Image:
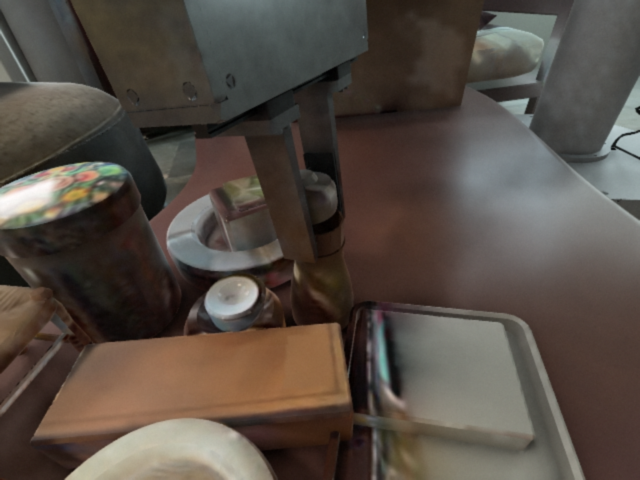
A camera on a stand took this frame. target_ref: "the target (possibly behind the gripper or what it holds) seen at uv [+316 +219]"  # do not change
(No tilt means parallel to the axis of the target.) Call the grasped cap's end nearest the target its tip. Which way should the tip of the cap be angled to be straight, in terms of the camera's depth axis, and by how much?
Away from the camera, 4°

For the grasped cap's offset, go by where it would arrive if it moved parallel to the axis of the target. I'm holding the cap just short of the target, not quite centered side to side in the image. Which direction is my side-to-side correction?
Rightward.

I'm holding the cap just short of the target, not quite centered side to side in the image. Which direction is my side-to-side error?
Leftward.

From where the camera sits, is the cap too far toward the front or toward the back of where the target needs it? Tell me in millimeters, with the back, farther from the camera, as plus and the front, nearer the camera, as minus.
+6 mm

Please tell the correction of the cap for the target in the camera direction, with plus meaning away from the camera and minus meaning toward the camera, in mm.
-6 mm

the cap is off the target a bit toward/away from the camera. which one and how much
away, 6 mm

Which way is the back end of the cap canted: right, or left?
It's canted left.

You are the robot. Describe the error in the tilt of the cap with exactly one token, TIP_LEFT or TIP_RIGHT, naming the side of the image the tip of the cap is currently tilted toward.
TIP_RIGHT
